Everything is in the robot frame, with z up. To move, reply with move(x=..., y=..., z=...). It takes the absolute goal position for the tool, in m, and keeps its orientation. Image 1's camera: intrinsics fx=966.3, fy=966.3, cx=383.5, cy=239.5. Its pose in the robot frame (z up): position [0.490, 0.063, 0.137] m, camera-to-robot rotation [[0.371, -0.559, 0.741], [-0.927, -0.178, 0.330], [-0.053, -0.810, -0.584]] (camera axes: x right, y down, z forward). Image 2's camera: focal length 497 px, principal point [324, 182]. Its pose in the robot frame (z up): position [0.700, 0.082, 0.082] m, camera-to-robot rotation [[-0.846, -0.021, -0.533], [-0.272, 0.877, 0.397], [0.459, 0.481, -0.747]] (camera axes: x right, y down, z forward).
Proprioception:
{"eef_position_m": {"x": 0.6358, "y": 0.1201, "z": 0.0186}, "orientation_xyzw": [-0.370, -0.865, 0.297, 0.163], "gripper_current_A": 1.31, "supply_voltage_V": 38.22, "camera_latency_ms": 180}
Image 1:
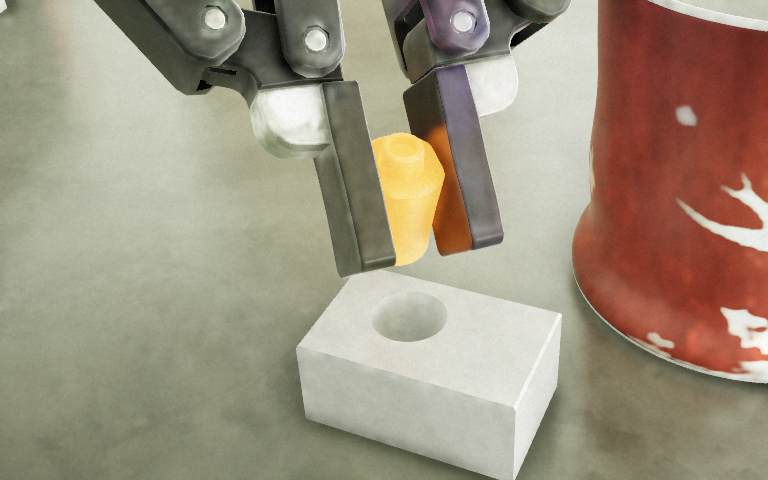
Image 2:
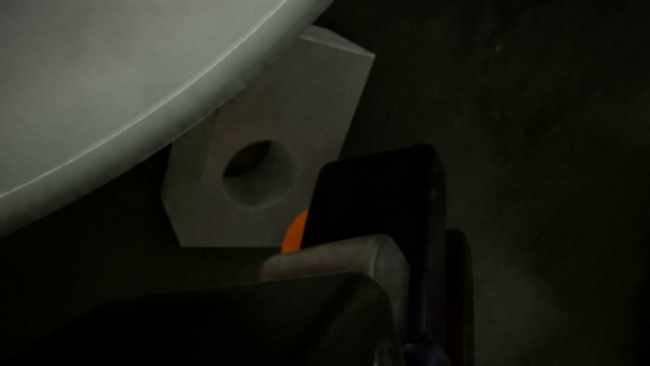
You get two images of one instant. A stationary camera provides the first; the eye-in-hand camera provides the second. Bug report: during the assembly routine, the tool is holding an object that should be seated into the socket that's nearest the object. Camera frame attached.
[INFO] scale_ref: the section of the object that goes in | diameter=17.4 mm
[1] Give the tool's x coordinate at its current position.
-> 0.6358
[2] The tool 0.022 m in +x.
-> move(x=0.6578, y=0.1201, z=0.0186)
